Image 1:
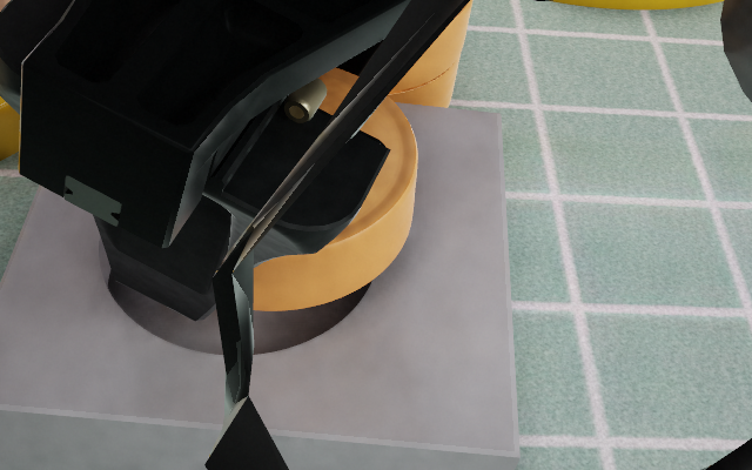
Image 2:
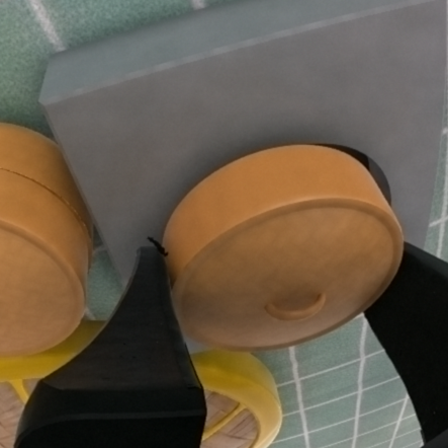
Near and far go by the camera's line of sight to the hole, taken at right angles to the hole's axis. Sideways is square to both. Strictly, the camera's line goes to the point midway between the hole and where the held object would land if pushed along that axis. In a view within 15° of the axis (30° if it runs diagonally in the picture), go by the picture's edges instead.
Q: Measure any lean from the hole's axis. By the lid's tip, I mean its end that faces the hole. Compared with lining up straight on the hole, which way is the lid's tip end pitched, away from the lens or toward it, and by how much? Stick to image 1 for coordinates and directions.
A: Toward the lens, 2°
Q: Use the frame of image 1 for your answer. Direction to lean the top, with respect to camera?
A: Toward the camera.
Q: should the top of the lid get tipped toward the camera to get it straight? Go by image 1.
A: yes
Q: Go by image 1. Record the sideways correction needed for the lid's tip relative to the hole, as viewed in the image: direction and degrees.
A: Left, 3°
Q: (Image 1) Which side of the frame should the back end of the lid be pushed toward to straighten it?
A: Right
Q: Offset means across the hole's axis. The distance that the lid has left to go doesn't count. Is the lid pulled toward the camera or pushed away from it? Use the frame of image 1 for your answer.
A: pushed
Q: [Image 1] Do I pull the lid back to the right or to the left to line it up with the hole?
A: left
